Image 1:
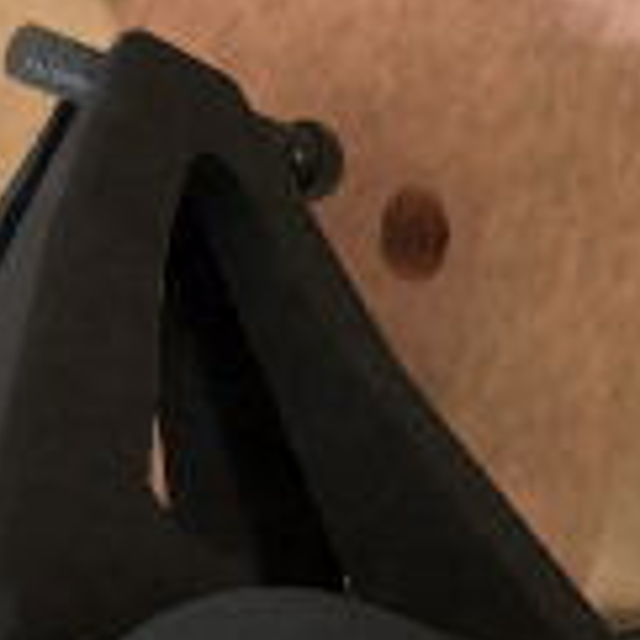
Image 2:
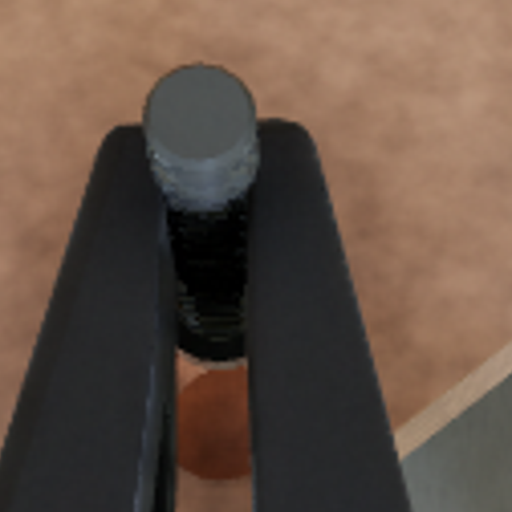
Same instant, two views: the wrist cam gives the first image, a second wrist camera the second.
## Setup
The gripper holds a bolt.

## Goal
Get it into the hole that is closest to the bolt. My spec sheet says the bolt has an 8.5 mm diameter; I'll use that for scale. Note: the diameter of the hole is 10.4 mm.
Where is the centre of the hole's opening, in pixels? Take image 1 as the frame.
(413, 234)
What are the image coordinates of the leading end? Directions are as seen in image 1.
(324, 168)
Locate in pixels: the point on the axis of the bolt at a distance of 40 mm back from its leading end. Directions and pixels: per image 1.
(27, 53)
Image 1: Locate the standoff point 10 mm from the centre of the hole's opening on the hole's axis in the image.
(349, 221)
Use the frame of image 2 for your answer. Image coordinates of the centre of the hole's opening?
(220, 410)
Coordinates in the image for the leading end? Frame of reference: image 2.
(220, 314)
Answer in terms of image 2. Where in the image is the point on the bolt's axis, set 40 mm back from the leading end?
(199, 119)
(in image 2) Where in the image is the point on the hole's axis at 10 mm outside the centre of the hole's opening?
(210, 396)
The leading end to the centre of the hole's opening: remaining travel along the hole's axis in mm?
12 mm
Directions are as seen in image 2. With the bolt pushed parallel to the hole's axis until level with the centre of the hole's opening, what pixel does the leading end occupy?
(232, 338)
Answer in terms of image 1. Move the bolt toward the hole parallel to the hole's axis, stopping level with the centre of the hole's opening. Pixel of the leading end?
(402, 185)
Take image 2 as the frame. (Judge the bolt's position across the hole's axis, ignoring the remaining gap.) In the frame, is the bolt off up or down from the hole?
up
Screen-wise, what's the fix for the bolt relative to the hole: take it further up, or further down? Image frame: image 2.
Take it further down on the screen.
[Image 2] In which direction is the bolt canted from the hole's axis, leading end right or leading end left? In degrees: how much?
Left, 3°
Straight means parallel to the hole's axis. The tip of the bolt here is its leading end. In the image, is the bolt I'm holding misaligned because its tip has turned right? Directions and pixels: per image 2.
No
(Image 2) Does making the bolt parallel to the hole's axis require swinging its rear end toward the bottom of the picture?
Yes
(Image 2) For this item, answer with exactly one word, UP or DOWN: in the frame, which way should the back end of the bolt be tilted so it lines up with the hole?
DOWN
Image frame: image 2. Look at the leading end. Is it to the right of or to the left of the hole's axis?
Right
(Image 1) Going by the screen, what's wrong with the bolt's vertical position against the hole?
It's high
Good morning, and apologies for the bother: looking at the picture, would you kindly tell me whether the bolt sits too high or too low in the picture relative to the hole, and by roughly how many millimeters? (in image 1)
Too high, by 5 mm
